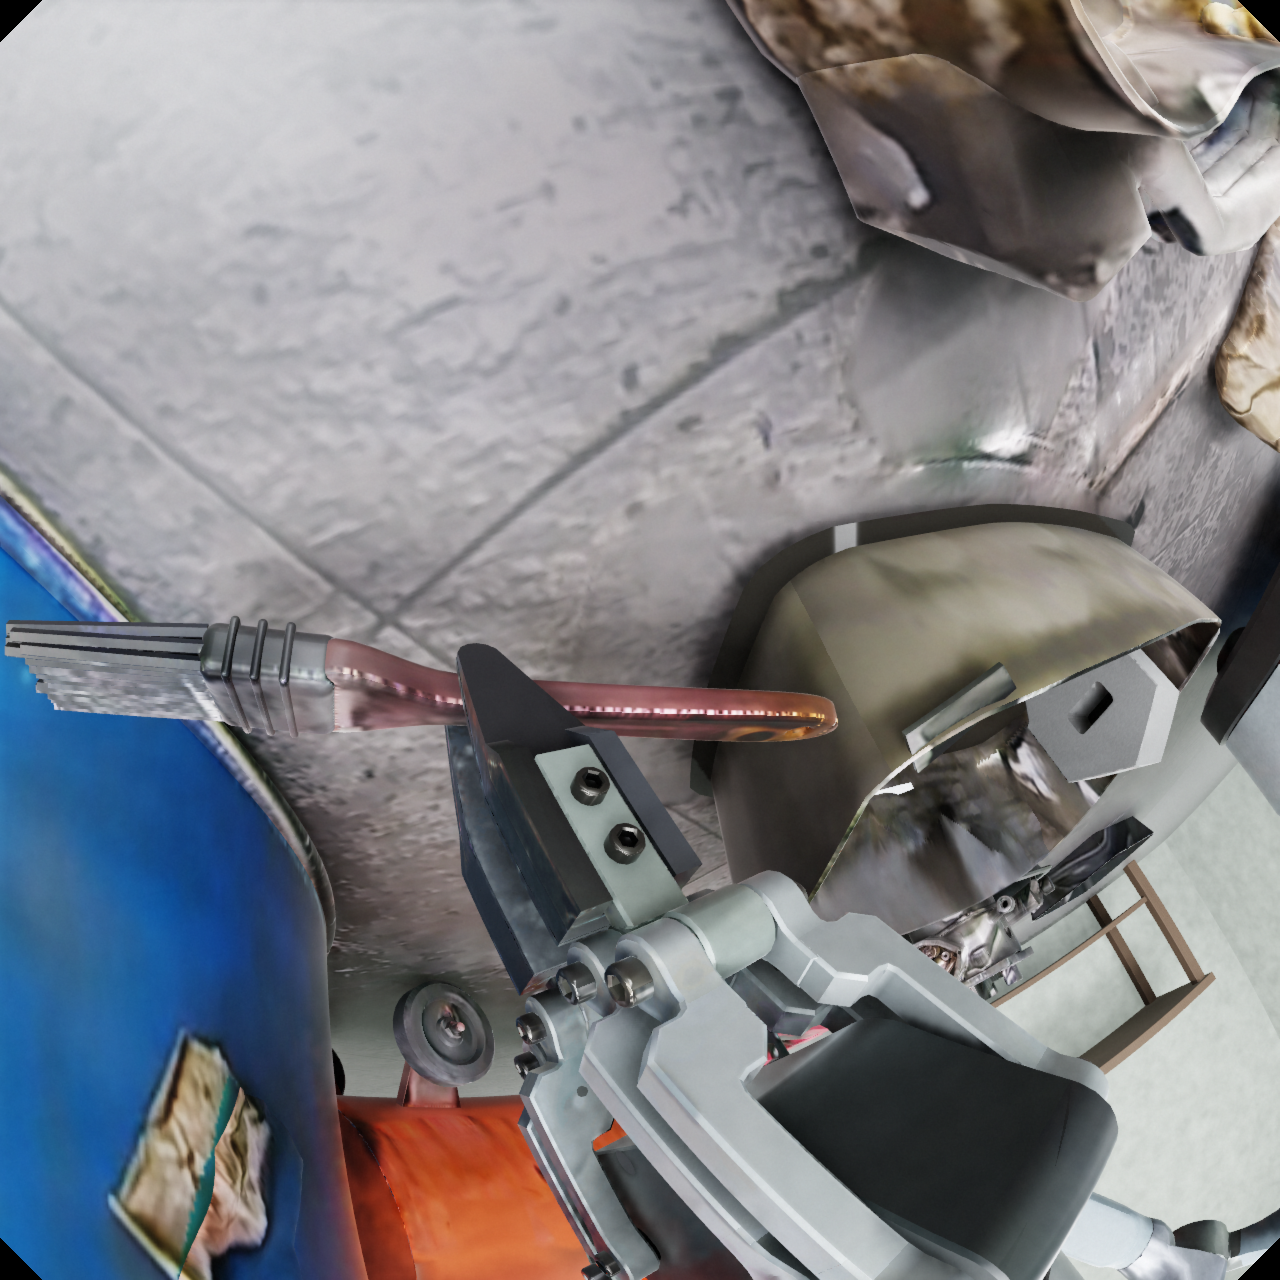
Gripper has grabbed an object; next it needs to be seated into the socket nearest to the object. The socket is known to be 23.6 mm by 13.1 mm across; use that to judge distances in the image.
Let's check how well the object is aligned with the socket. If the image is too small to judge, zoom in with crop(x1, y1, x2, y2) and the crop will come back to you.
crop(520, 430, 1250, 1160)
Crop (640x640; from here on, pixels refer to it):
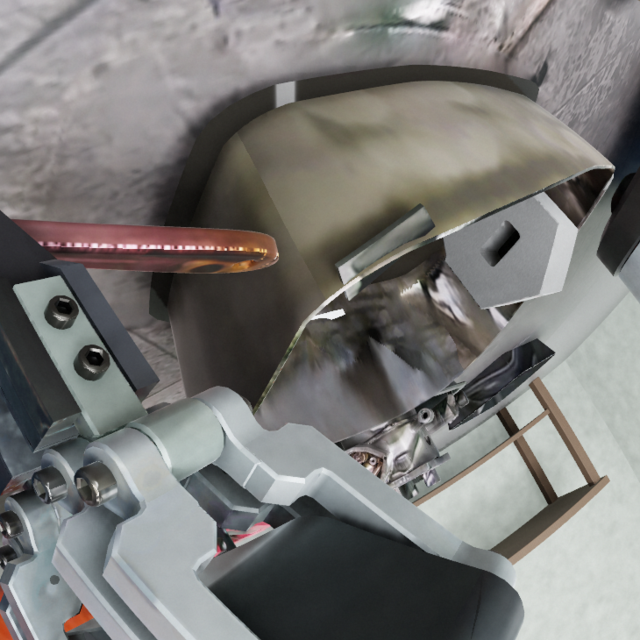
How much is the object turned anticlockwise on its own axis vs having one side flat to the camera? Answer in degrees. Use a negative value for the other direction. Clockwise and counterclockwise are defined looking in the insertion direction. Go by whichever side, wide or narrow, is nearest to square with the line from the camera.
+22
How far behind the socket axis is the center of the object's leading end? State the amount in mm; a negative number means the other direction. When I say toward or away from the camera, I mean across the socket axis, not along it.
+12
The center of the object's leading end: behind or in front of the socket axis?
Behind
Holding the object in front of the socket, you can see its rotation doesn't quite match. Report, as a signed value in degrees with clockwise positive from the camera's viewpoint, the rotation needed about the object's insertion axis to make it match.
-22 degrees
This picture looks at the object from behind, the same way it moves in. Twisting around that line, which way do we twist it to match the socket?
Counterclockwise.
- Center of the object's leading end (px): [271, 253]
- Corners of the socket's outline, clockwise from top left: [506, 218], [521, 236], [492, 268], [478, 250]
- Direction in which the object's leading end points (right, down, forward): [0.89, 0.10, 0.45]
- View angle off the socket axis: 20°
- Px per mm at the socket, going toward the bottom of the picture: 1.9
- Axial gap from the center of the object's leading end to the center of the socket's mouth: 163 mm
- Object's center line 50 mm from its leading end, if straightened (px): [131, 244]
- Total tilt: 1°
